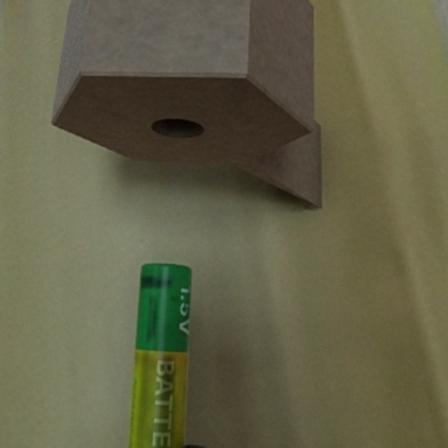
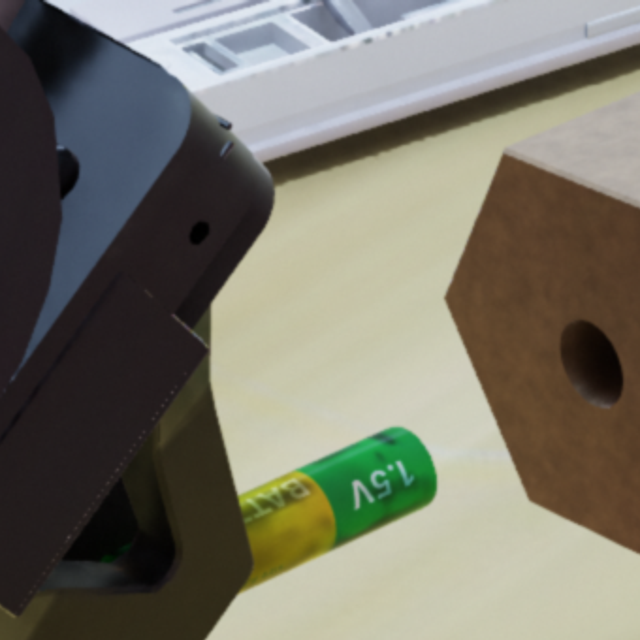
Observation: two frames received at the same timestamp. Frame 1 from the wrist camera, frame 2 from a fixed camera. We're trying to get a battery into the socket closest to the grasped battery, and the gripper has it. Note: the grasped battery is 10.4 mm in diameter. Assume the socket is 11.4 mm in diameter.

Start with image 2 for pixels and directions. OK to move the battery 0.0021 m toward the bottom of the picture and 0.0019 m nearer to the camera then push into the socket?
No. That move goes the wrong way. Shift the battery 0.0021 m toward the top of the picture and 0.0019 m nearer to the camera. Then push it straight in.
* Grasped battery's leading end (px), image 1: (166, 265)
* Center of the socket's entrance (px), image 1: (177, 128)
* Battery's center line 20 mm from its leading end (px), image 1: (160, 372)
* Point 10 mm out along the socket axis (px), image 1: (174, 174)
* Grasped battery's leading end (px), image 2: (411, 465)
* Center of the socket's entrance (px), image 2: (591, 363)
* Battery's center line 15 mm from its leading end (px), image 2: (314, 509)
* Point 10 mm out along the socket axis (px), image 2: (529, 392)
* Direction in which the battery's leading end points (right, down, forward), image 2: [0.75, -0.34, 0.56]
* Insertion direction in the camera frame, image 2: [0.77, -0.35, 0.54]
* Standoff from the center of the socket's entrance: 0.0285 m
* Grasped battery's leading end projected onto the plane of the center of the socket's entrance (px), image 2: (590, 383)
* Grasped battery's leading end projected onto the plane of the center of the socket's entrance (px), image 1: (176, 133)

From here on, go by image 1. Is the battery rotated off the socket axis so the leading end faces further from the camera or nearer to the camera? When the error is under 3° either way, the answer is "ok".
ok

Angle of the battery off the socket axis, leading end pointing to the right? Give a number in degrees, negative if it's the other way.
-1
